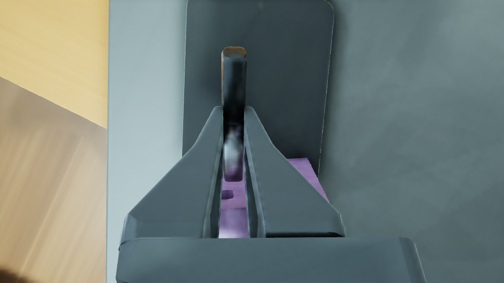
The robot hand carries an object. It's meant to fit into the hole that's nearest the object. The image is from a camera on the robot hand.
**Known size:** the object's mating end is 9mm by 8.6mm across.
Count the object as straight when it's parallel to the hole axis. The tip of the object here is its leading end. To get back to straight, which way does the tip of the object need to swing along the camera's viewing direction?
Toward the camera

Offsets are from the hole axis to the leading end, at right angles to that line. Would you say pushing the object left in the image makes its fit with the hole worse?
No

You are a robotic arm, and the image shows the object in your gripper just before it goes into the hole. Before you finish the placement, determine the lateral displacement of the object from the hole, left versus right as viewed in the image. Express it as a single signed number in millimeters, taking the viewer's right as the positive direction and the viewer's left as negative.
+6.1 mm

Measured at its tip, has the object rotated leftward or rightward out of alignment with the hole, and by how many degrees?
Leftward, 3°

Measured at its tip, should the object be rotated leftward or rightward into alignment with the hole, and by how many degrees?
Rightward, 3°
